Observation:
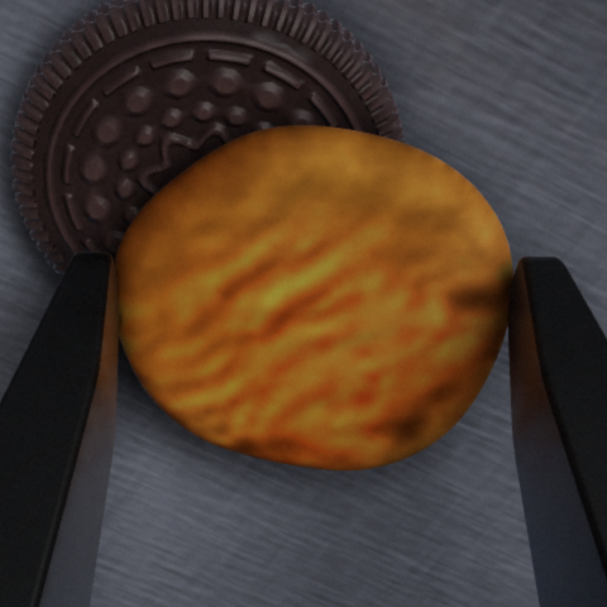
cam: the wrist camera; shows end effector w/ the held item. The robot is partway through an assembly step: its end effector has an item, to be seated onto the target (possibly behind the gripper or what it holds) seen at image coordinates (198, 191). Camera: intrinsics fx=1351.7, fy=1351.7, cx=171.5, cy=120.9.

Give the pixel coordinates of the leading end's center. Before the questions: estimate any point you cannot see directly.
(312, 292)
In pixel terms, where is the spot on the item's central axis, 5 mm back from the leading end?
(313, 317)
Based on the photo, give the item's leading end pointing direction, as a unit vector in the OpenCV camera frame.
[0.06, -0.44, 0.90]
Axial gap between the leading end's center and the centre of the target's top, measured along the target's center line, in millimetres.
1.0 mm
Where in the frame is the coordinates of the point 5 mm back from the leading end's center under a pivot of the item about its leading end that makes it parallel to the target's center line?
(314, 317)
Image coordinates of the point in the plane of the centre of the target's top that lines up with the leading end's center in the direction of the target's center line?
(311, 287)
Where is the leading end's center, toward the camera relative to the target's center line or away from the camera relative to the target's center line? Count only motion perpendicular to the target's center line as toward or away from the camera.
away
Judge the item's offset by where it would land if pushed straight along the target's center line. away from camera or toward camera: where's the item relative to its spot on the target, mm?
away from camera, 12.7 mm
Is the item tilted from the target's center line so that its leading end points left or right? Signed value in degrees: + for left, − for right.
-1
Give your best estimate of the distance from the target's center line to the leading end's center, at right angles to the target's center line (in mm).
17.7 mm
